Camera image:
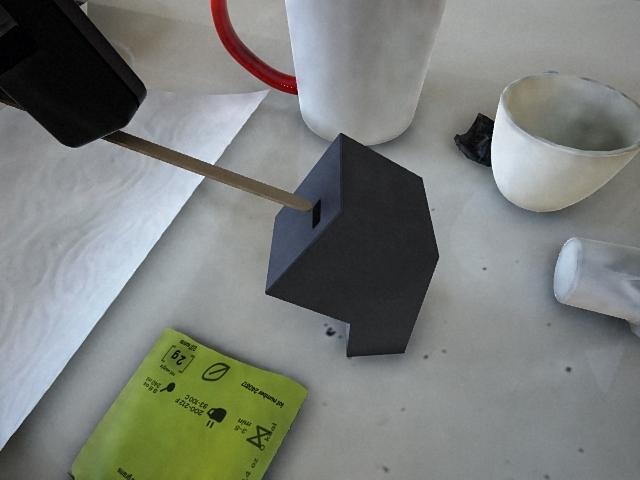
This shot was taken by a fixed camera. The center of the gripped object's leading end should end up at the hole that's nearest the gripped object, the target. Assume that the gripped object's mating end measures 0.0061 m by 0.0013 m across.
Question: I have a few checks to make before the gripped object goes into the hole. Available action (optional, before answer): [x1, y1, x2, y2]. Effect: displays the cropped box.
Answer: [200, 140, 330, 270]
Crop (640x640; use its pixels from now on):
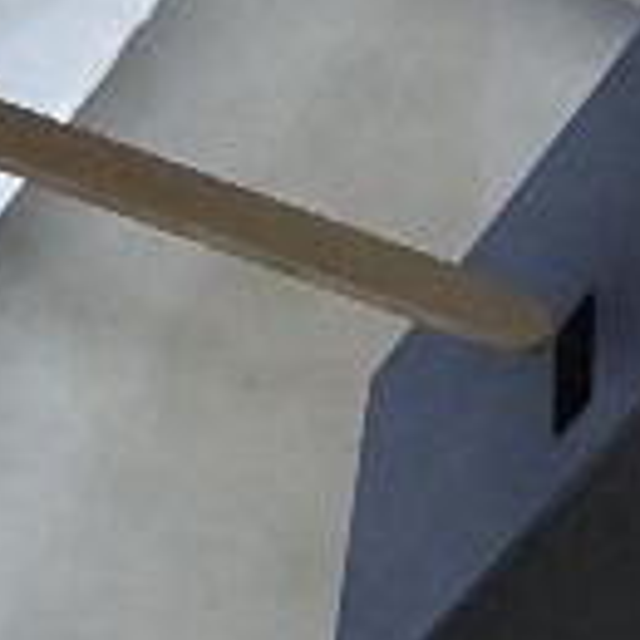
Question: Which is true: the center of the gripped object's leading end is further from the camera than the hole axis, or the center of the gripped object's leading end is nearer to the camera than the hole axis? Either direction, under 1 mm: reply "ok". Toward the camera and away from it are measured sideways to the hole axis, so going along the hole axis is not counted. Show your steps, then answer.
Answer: Leading end at [546, 332], hole at [573, 365]
Gap along the axis ≈ 1.2 mm
Pushed straight in, it lands at [564, 340]
Its miss has a component of 17.7 px further from the camera
Scale that way ≈ 5.87 px/mm
Offset = 17.7 / 5.87 = 3.0 mm
Answer: Further
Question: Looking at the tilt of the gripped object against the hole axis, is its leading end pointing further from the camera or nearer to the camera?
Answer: Nearer
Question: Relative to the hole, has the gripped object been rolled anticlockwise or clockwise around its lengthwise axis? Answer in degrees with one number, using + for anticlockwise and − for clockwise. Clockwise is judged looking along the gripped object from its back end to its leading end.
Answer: 8
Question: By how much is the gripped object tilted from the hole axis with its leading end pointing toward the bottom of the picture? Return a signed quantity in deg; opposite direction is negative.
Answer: -4
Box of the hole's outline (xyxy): [553, 293, 594, 435]
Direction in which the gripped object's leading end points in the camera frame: [0.92, 0.32, 0.22]
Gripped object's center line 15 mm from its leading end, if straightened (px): [317, 226]
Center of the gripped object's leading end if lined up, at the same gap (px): [554, 356]
